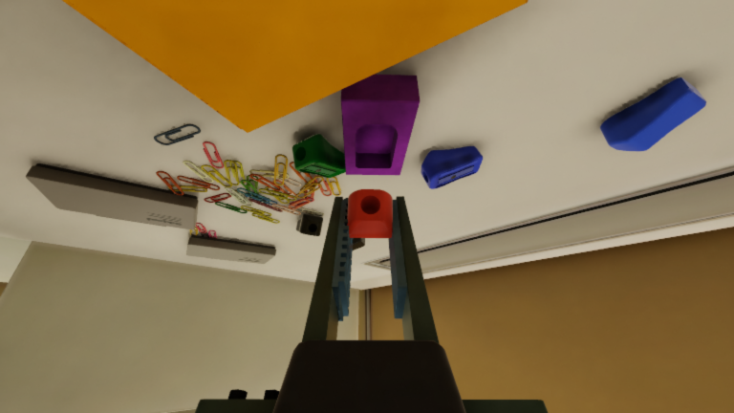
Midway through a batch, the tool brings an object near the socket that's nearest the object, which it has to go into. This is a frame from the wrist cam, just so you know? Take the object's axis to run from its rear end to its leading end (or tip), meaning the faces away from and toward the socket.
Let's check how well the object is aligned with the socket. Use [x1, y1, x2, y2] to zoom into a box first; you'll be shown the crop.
[250, 90, 440, 280]
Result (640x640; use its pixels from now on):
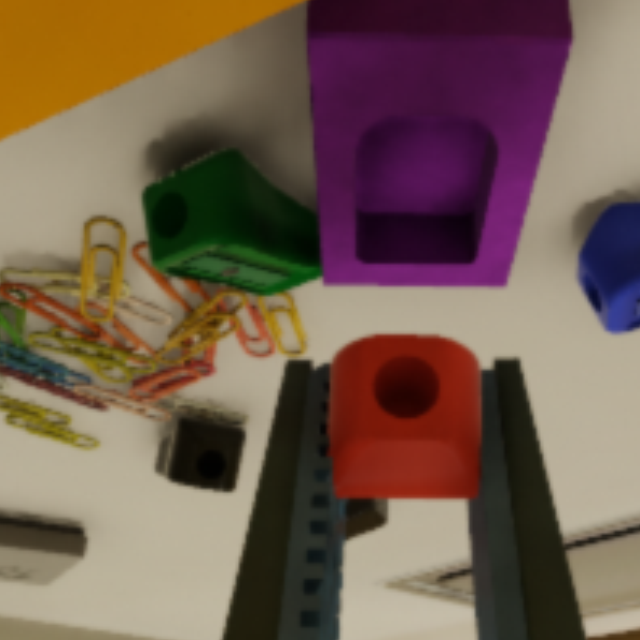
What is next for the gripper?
Swing the object's rear end 7.0 degrees toward the viewer, pivoting on its leading end. Move the object 0.3 cm to the right and 0.2 cm away from the viewer. Then slide it straight in.
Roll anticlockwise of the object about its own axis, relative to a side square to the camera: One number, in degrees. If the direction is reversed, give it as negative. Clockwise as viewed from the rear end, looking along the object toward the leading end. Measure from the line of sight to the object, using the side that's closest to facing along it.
-0.9
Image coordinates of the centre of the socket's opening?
[422, 198]
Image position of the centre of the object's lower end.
[404, 382]
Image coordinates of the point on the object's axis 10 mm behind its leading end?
[403, 451]
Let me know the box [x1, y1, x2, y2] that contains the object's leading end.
[332, 334, 479, 419]
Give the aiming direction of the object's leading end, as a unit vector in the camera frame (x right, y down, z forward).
[0.02, -0.95, 0.33]
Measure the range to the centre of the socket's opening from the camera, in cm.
14.5 cm
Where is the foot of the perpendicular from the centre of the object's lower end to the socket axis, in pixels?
[426, 387]
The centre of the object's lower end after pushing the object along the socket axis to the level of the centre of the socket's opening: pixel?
[402, 191]
